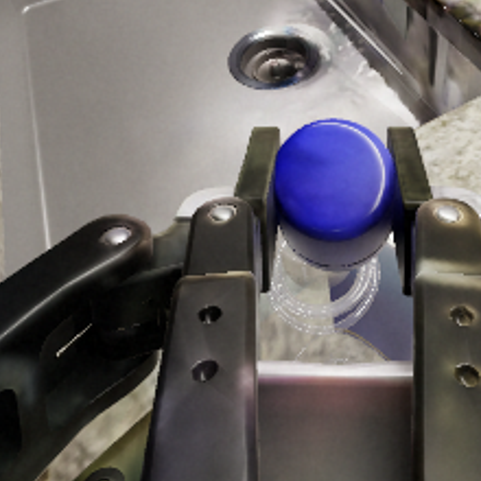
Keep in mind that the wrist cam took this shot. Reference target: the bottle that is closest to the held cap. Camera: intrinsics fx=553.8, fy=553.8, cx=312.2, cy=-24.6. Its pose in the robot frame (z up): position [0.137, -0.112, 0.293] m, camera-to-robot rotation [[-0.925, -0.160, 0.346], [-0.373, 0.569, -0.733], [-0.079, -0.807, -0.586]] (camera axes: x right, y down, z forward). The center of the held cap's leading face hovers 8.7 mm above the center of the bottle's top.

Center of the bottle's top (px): [314, 222]
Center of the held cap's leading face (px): [335, 209]
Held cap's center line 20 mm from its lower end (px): [332, 176]
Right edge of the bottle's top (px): [359, 216]
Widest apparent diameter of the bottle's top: 92 px
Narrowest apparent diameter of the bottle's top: 86 px
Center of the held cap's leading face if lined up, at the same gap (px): [311, 204]
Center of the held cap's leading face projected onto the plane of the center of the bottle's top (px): [337, 227]
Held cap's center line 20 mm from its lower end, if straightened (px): [331, 163]
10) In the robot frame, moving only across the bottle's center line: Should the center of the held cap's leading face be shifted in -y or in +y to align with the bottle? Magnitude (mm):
+y, 0.8 mm
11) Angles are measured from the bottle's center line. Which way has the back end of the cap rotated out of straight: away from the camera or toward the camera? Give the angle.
Toward the camera, 9.7°
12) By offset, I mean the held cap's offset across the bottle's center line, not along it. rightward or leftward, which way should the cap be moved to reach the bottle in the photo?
leftward
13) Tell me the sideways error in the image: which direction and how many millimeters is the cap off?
Right, 6.3 mm
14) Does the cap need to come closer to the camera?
No.
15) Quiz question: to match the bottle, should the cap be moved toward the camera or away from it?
Away from it
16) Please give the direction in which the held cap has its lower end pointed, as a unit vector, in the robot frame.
[0.07, -0.15, -0.99]
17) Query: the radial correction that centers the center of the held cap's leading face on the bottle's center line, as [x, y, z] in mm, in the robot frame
[6.7, 0.8, 0.0]
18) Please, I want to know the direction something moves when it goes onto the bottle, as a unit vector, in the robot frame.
[0.00, 0.00, -1.00]
